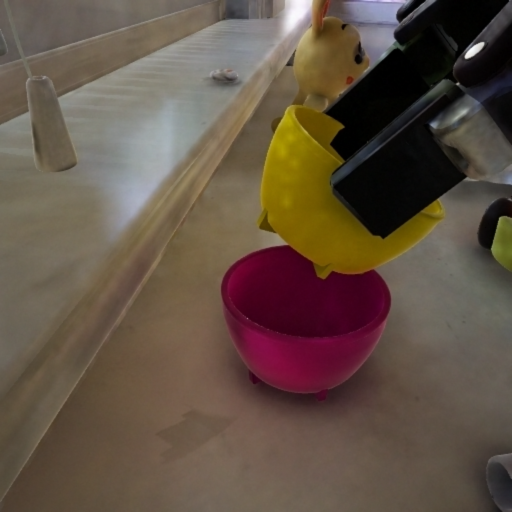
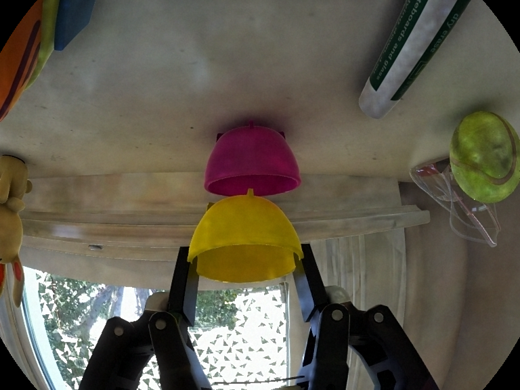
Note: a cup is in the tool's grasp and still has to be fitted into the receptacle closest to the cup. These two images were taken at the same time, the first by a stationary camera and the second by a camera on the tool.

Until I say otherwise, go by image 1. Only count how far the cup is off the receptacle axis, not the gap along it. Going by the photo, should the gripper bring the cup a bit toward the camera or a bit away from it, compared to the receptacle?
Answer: A bit toward the camera, 6.1 mm.

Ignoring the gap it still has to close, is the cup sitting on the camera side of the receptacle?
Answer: No

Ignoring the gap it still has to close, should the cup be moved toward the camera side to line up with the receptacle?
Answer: Yes

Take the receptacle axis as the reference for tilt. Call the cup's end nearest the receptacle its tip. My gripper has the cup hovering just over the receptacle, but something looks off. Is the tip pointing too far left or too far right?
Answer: Too far left.

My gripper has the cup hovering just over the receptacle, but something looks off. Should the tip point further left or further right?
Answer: Further right.
